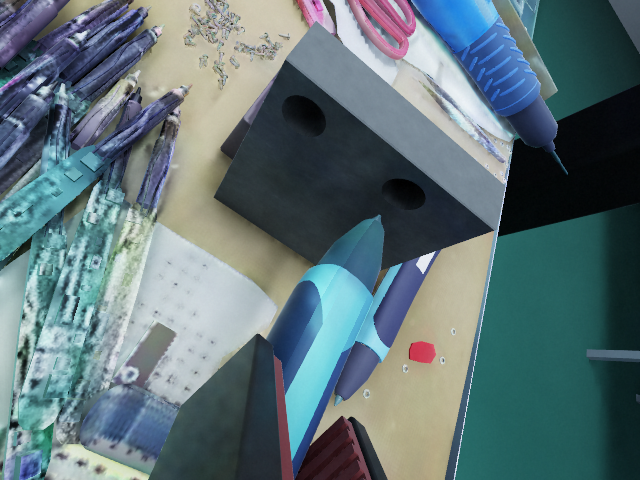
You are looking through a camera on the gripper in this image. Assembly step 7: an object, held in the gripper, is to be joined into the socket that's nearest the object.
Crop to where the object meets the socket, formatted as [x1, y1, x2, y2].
[300, 150, 480, 330]
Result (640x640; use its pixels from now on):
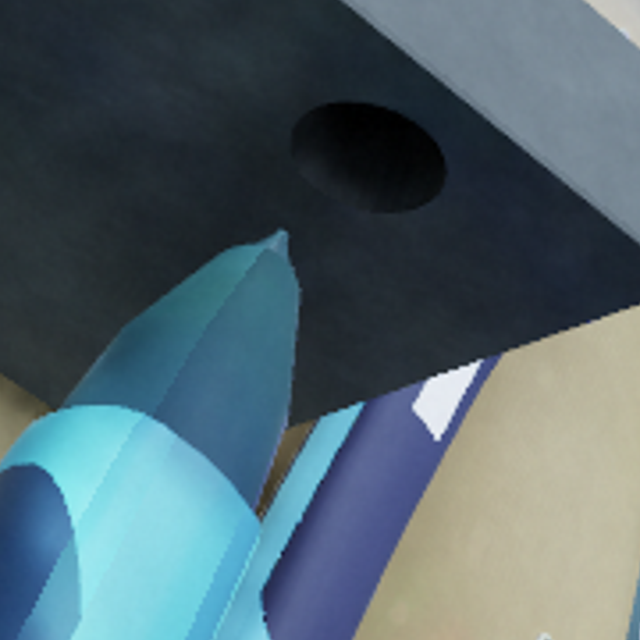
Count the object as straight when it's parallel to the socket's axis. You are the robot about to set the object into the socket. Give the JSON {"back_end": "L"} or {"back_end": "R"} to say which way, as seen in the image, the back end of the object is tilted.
{"back_end": "L"}
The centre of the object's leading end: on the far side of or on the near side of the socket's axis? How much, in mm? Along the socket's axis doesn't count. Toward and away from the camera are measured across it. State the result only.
5.6 mm to the far side
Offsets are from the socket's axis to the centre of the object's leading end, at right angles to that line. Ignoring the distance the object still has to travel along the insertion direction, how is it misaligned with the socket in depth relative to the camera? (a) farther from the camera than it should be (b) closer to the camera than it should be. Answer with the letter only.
a
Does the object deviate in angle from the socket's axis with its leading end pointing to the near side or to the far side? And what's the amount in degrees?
8° to the far side
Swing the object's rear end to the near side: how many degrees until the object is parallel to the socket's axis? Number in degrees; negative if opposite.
-8
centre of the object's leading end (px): [282, 234]
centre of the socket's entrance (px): [366, 159]
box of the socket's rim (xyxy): [289, 101, 446, 212]
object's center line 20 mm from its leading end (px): [193, 384]
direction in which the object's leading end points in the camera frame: [0.47, -0.67, 0.57]
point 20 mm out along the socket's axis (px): [298, 331]
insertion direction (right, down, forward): [0.40, -0.79, 0.47]
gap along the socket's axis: 7.3 mm
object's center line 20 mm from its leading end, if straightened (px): [209, 409]
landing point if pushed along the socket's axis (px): [306, 178]
